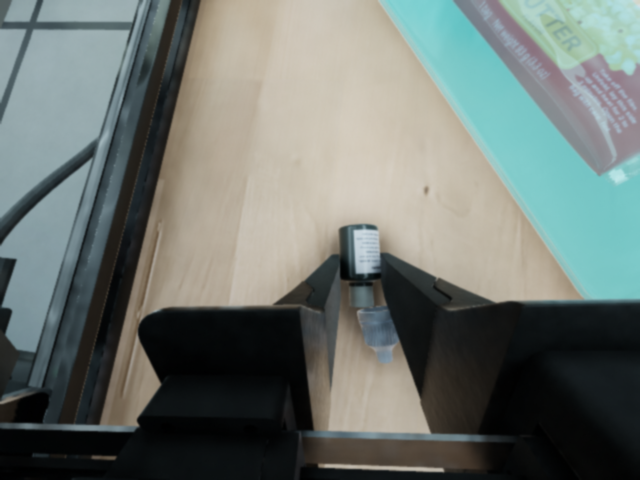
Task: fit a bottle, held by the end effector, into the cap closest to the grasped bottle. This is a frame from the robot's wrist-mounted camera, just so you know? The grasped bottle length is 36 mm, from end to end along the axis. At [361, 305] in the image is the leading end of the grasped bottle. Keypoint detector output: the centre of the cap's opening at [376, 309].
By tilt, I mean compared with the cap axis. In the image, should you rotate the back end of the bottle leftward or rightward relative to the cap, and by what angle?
Leftward, 7°
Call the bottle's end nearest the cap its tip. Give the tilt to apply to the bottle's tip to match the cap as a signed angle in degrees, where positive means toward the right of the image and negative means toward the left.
+7°
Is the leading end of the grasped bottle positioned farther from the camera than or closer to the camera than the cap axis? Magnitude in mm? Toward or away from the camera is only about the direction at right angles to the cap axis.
Unclear from this view: somewhere between 3.0 mm closer and 10.0 mm farther. I'd look again from closer, or from another side.
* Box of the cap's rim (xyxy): [359, 306, 393, 312]
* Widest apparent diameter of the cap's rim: 33 px
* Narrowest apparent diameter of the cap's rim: 5 px
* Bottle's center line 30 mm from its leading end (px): [358, 239]
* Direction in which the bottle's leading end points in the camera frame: [0.03, 0.99, -0.13]
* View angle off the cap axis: 82 degrees
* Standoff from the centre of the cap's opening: 2.1 mm
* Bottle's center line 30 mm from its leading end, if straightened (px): [350, 241]
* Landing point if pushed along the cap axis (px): [362, 310]
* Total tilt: 7 degrees
